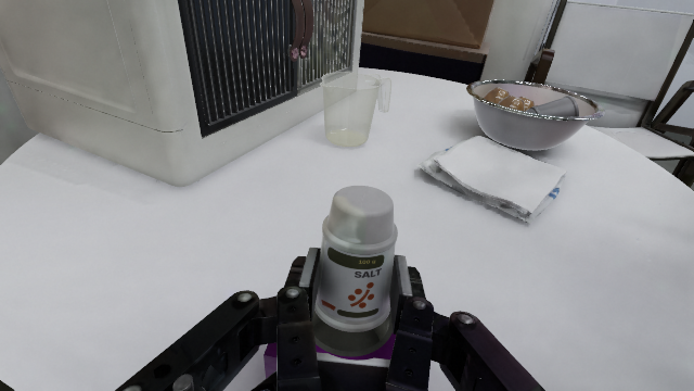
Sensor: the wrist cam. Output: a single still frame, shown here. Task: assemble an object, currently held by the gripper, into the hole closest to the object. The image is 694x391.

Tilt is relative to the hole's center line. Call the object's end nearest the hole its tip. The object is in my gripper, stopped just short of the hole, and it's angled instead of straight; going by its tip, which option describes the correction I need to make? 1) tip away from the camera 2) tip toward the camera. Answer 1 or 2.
1
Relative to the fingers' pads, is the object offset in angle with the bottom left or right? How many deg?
0.6° left
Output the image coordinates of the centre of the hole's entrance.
[348, 312]
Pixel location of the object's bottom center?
[351, 301]
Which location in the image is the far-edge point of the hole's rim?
[352, 280]
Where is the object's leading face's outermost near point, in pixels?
[347, 333]
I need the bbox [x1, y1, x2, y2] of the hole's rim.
[305, 279, 390, 351]
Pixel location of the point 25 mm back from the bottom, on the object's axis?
[355, 266]
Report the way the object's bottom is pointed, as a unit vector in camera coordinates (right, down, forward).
[-0.08, 0.89, 0.45]
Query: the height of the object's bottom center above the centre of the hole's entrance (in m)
0.0093
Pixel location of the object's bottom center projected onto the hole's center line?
[349, 301]
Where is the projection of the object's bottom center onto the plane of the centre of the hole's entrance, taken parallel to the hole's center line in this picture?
[350, 312]
